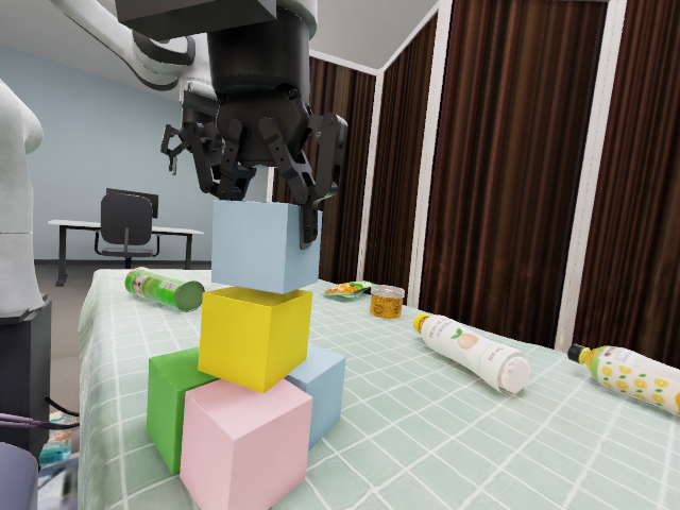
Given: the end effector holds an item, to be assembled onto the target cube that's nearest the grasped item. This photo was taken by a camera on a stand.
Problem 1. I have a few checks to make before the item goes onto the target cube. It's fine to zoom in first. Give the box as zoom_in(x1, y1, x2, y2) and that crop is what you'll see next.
zoom_in(160, 190, 370, 400)
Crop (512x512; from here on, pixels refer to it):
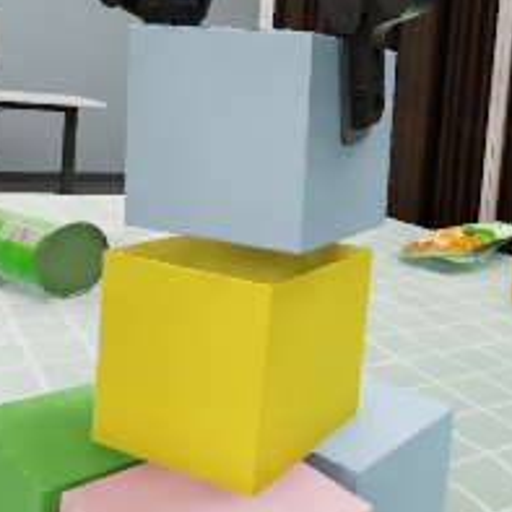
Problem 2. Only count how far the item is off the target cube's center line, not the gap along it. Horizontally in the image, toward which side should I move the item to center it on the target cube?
The left.
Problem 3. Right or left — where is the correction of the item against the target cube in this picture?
Left
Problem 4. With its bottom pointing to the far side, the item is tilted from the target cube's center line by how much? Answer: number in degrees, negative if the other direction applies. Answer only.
0
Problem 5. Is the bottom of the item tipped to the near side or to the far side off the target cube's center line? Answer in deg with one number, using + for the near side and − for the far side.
0
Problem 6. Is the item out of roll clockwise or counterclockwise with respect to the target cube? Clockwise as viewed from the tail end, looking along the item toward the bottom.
counterclockwise
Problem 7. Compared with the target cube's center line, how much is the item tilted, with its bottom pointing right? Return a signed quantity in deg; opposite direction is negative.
1
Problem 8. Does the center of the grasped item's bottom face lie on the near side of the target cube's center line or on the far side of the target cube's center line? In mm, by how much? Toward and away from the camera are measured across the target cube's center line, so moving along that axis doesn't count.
Hard to tell from this view: somewhere between 8.0 mm to the near side and 10.0 mm to the far side. A closer look or another angle would help.
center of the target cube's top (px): (249, 248)
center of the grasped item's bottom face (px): (264, 226)
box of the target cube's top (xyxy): [102, 222, 375, 284]
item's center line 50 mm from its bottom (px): (271, 93)
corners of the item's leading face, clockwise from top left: (120, 228), (239, 205), (386, 225), (300, 256)
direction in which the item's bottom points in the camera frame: [-0.07, 0.99, 0.08]
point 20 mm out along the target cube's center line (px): (253, 195)
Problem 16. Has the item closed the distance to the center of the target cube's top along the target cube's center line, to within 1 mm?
no
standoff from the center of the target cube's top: 9.0 mm
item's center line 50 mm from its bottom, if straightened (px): (275, 93)
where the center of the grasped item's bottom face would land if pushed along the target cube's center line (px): (262, 250)
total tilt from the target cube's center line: 1 degree
